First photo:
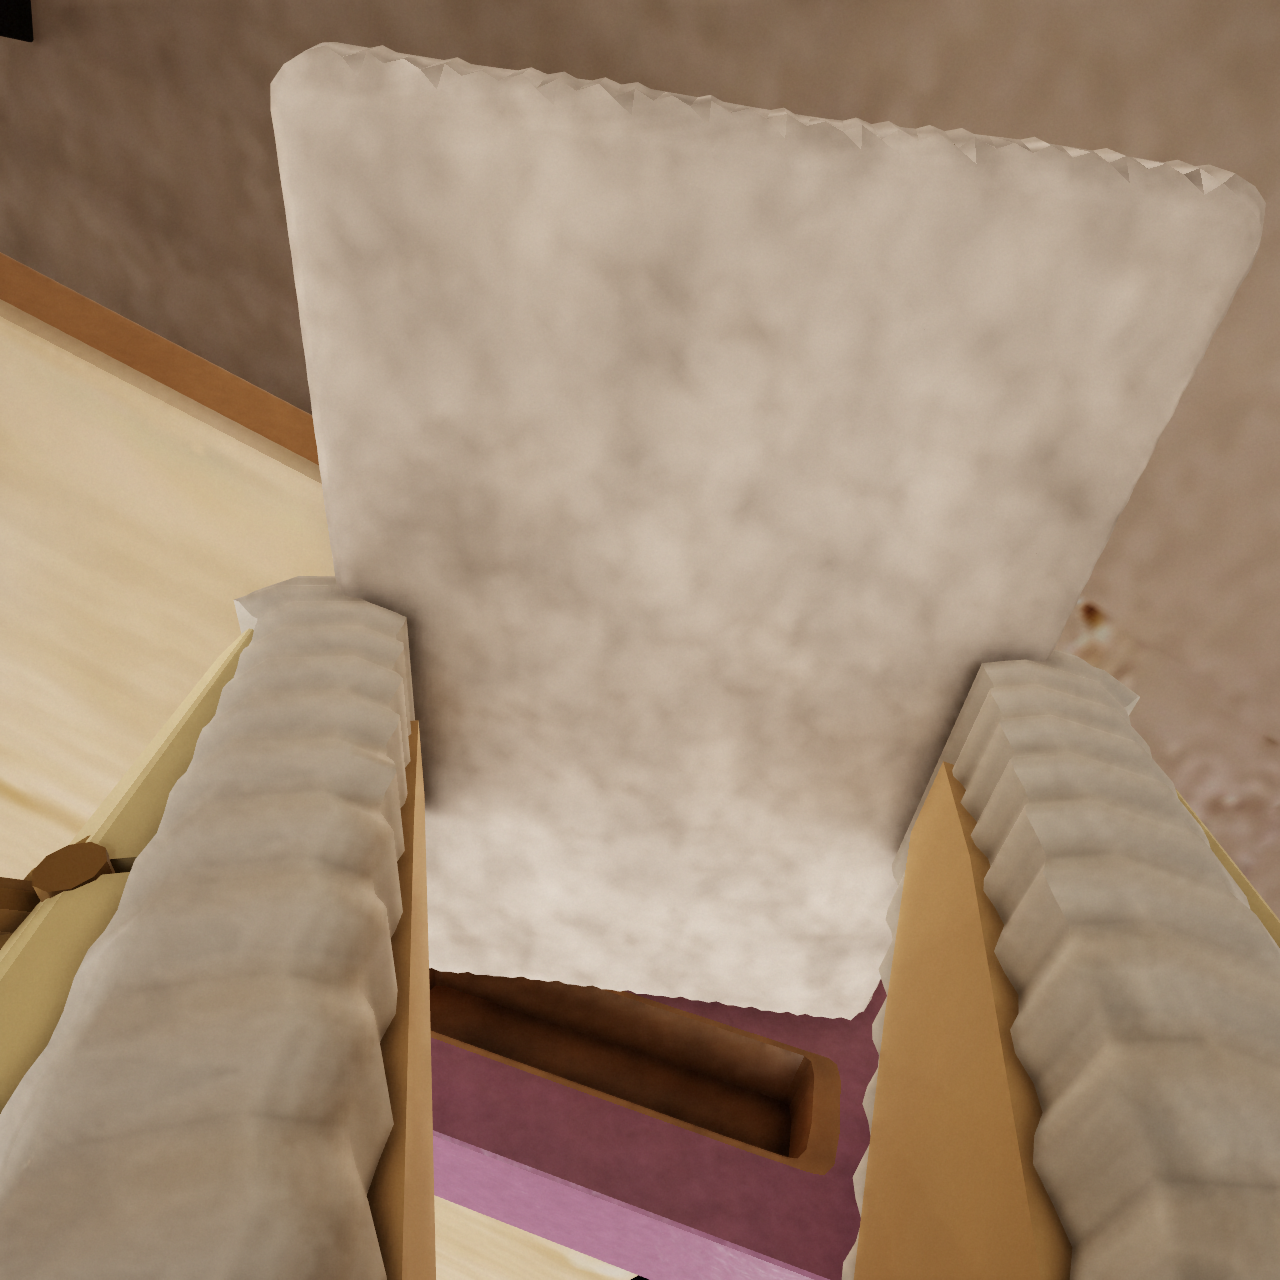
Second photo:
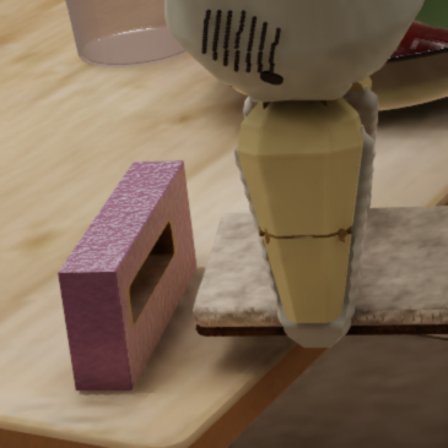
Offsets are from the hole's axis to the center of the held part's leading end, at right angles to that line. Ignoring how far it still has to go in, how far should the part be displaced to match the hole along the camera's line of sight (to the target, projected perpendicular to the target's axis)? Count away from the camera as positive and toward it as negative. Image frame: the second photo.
+2.0 mm
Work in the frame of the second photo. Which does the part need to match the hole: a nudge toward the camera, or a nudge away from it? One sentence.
It needs a nudge away from the camera.
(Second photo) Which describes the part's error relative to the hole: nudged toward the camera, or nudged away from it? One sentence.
It's nudged toward the camera.
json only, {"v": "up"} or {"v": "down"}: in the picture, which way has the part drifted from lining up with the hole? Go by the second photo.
{"v": "down"}
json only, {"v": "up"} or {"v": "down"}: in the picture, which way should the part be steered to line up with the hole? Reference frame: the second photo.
{"v": "up"}
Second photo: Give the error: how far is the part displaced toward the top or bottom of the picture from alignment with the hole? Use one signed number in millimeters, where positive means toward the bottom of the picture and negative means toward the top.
+1.5 mm
